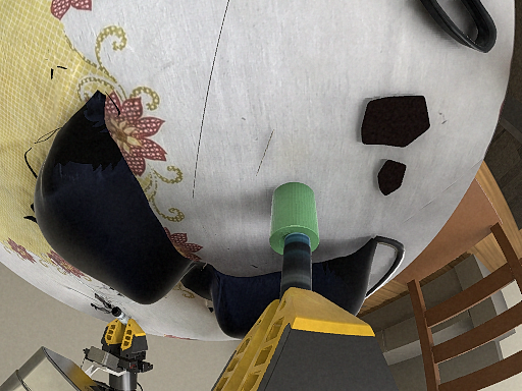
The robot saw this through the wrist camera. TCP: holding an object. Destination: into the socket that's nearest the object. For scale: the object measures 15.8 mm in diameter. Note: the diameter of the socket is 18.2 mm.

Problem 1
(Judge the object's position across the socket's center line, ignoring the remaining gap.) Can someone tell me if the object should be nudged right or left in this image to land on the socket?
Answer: It should be nudged left.
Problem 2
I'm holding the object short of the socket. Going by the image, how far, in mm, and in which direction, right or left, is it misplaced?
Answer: 1.8 mm, right
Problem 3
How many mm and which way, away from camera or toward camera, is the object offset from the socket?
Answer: 4.9 mm toward the camera.
